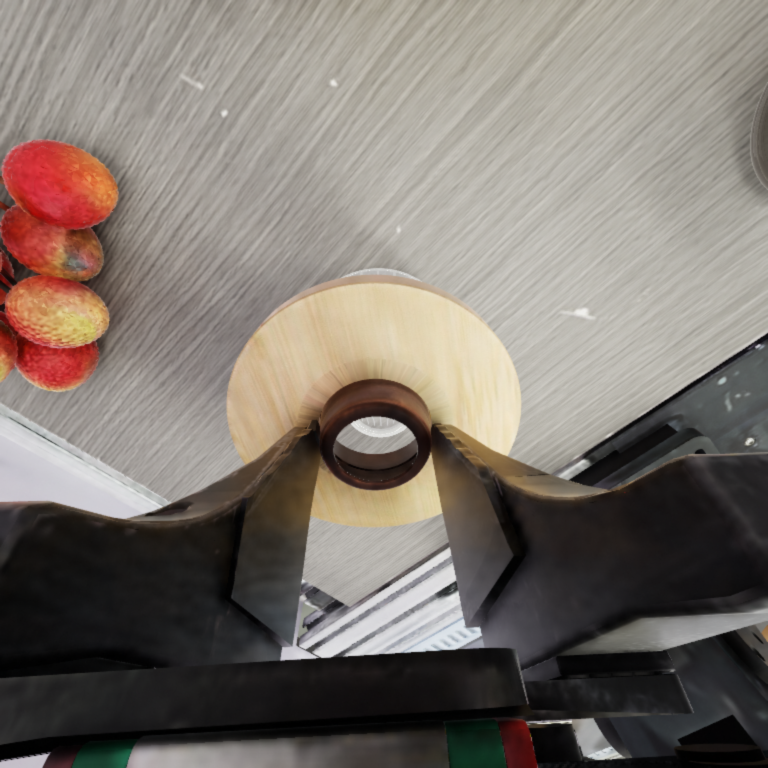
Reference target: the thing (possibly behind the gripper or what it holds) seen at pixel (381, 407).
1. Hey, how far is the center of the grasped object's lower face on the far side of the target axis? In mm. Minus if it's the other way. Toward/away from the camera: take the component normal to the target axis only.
-0.1
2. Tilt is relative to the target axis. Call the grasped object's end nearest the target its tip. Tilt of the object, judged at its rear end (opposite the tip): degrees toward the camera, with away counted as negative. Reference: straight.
-2.2°
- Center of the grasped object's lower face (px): (375, 412)
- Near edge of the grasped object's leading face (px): (371, 273)
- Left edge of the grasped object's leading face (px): (238, 415)
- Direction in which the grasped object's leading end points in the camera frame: [-0.03, -0.48, 0.88]
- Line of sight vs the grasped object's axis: 33.3°
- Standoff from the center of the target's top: 3.9 mm
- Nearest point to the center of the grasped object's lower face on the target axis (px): (381, 412)
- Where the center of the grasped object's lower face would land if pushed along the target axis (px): (375, 407)
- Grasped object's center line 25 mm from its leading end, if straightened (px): (375, 446)
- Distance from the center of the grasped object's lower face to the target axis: 2.7 mm
